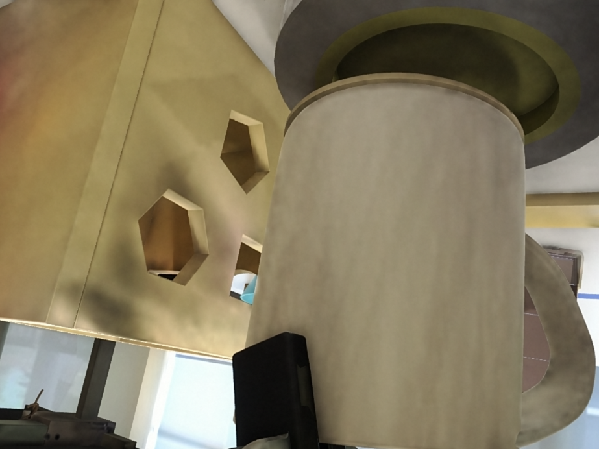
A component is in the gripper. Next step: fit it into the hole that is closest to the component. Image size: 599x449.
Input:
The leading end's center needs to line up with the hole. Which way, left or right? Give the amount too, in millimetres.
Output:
12 mm right
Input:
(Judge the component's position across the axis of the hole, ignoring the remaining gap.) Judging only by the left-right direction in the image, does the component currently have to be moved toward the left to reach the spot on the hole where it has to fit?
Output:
No
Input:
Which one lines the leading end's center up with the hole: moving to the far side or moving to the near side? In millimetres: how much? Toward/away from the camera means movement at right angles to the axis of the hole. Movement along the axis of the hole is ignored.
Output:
15 mm to the far side
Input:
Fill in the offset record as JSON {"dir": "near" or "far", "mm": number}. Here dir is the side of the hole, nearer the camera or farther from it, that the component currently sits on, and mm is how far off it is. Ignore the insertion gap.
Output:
{"dir": "near", "mm": 15}
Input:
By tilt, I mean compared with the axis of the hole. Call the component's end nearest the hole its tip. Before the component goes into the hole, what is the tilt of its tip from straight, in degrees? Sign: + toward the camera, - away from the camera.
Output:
-2°
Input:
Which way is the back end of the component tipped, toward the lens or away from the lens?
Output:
Toward the lens
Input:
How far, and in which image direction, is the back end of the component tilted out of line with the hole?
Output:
3° to the right
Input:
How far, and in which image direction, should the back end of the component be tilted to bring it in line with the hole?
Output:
3° to the left
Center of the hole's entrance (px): (439, 102)
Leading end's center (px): (399, 146)
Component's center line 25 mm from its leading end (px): (393, 211)
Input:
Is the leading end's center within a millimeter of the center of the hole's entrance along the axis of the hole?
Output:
No
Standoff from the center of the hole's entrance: 29 mm
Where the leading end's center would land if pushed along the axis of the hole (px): (411, 74)
